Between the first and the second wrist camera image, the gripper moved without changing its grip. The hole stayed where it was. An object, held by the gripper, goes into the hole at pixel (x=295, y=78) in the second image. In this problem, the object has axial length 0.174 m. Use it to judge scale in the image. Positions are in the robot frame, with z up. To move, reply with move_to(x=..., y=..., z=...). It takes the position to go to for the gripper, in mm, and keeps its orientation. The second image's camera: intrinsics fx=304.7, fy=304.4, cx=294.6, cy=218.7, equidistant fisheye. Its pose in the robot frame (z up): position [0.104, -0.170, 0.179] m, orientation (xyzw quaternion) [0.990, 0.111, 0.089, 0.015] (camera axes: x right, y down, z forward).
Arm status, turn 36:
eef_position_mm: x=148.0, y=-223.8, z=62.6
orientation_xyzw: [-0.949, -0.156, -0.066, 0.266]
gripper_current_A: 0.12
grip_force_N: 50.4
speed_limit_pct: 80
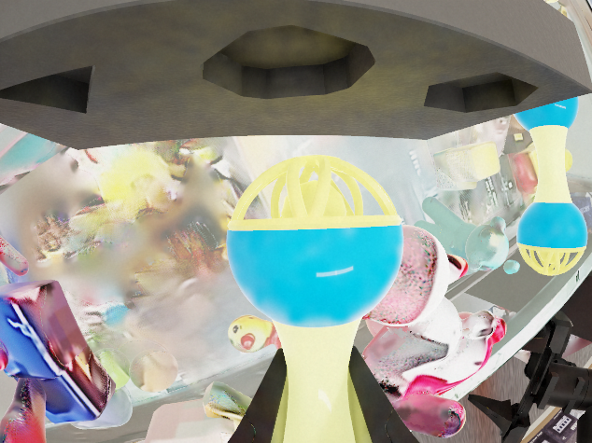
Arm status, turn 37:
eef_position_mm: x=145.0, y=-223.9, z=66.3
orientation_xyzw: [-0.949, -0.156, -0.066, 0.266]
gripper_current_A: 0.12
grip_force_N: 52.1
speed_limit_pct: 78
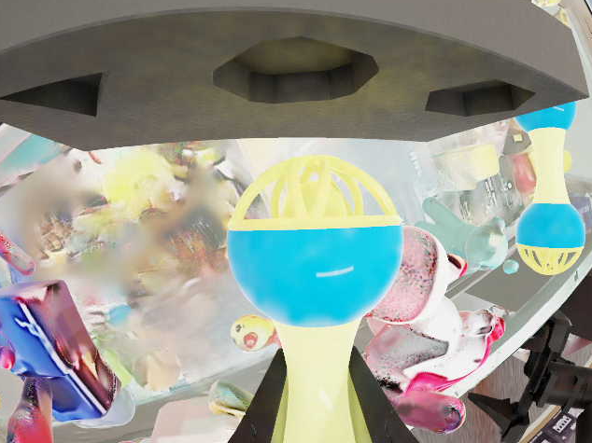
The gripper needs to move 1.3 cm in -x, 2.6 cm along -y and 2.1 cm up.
move_to(x=132.0, y=-249.9, z=87.3)

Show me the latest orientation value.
[-0.949, -0.156, -0.066, 0.266]

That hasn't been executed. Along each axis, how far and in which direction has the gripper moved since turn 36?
x=-3.0, y=-0.1, z=3.7
